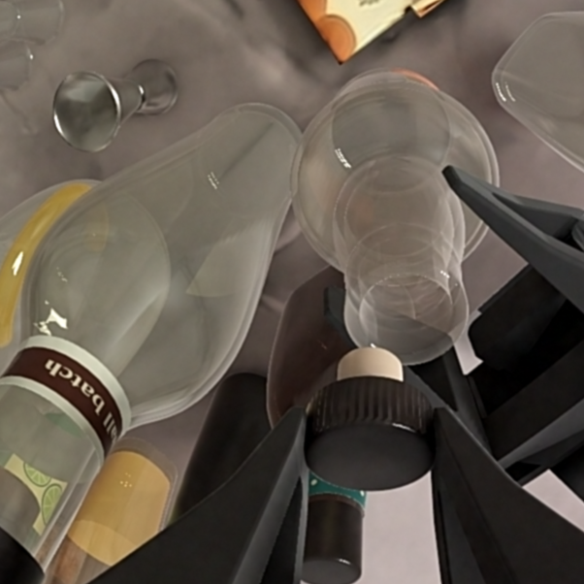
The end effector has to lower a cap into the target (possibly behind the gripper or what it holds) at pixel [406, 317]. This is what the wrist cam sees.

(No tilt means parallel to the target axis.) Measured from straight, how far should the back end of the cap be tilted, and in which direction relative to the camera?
8°, toward the camera
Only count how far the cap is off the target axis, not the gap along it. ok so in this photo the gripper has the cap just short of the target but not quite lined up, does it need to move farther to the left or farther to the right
farther to the right
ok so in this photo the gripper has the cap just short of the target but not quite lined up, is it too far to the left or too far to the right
too far to the left
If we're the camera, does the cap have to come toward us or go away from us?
toward us
